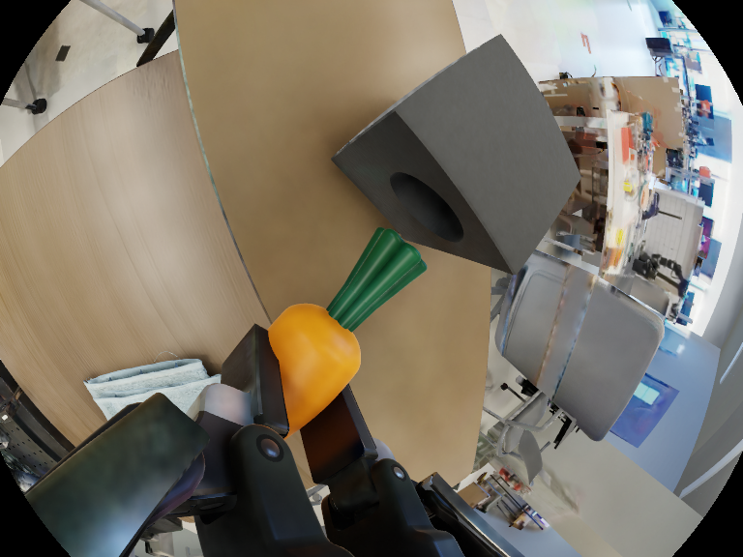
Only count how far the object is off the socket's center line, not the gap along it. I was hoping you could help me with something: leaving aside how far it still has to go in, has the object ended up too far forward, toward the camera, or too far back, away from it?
back
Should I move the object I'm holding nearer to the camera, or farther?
I should move it nearer.
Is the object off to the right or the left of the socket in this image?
The right
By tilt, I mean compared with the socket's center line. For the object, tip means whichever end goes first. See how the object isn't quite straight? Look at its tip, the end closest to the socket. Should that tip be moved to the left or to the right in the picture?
Right
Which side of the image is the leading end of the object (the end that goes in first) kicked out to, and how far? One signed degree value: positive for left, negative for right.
2°
